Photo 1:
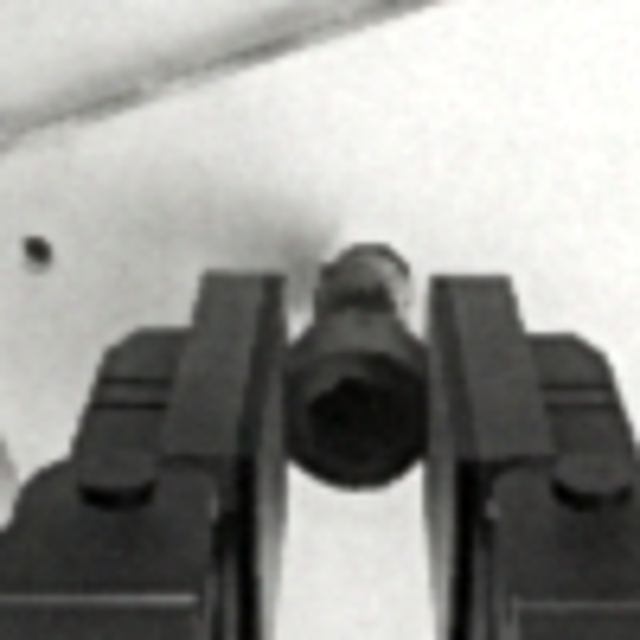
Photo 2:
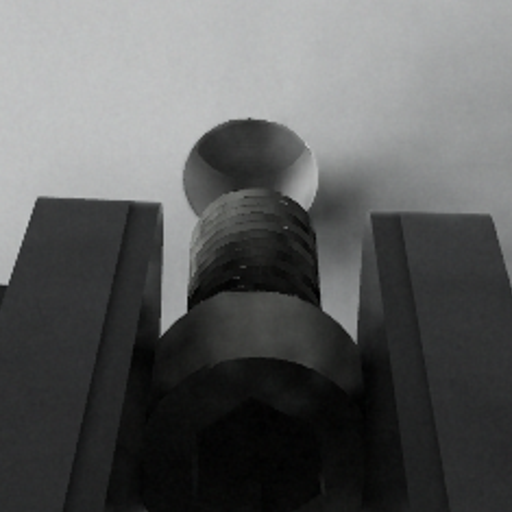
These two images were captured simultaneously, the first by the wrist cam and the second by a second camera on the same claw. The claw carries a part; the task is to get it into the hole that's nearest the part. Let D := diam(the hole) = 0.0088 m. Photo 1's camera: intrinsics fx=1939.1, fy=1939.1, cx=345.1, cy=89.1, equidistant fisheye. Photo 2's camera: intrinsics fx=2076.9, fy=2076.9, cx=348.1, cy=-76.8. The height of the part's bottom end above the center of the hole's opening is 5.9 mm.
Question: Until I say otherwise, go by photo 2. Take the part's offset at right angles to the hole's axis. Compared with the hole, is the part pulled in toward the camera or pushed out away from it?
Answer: Pushed out

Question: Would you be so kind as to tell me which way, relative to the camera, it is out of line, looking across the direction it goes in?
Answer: Away from the camera

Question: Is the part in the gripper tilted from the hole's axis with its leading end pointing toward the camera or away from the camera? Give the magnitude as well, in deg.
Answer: Away, 3°

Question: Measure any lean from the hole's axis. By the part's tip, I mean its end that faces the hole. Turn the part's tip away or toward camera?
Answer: toward

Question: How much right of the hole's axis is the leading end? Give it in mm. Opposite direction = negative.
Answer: 0.2
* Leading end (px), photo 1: (361, 290)
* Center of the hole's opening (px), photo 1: (365, 287)
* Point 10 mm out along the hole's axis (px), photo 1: (363, 322)
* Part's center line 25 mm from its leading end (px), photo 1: (356, 405)
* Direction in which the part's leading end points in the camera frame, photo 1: [0.03, -0.27, 0.96]
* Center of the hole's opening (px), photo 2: (250, 180)
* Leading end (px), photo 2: (253, 241)
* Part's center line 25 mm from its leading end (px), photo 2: (255, 434)
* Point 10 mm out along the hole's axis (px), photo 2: (250, 248)
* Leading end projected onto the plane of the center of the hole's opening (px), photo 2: (253, 201)
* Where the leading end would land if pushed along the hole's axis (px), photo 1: (363, 271)

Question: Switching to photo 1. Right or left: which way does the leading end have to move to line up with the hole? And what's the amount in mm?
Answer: Right, 0.3 mm

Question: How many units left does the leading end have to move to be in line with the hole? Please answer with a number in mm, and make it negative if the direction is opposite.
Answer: -0.3
